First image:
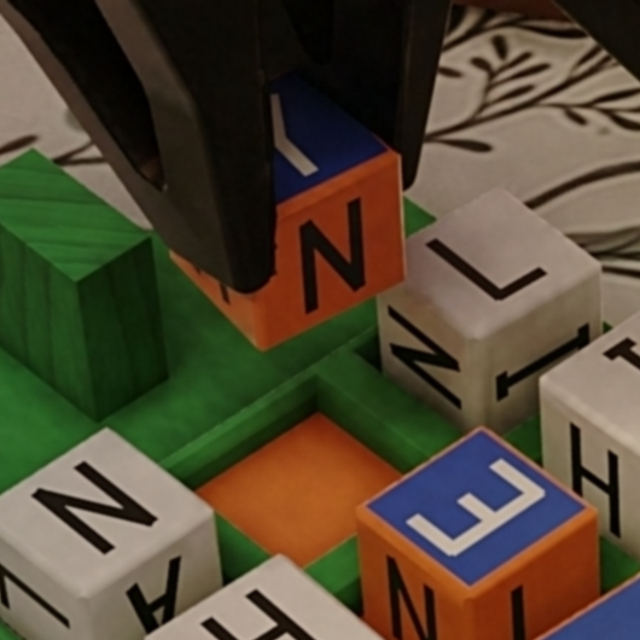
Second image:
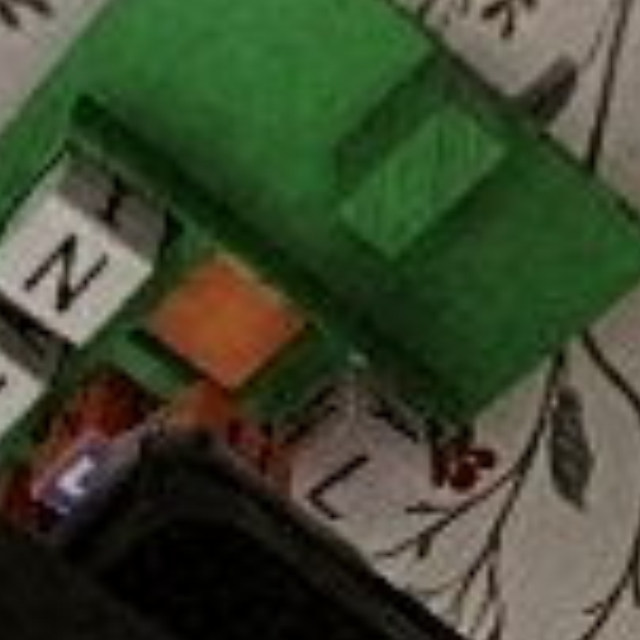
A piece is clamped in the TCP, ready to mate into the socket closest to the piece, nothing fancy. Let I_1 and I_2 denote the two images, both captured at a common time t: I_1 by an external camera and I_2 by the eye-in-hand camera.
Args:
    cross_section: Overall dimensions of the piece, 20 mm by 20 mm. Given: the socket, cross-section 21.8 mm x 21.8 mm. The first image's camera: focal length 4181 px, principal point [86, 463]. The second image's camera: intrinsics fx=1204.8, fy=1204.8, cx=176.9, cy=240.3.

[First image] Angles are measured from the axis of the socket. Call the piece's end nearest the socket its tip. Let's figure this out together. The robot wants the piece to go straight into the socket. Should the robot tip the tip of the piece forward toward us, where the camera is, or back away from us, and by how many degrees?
Forward toward us, 2 degrees.

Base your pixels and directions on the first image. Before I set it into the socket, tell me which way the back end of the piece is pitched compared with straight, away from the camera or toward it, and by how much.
Toward the camera by 2°

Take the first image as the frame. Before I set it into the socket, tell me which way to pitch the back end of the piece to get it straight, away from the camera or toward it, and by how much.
Away from the camera by 2°

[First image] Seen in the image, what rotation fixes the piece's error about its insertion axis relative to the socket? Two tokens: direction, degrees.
anticlockwise 7
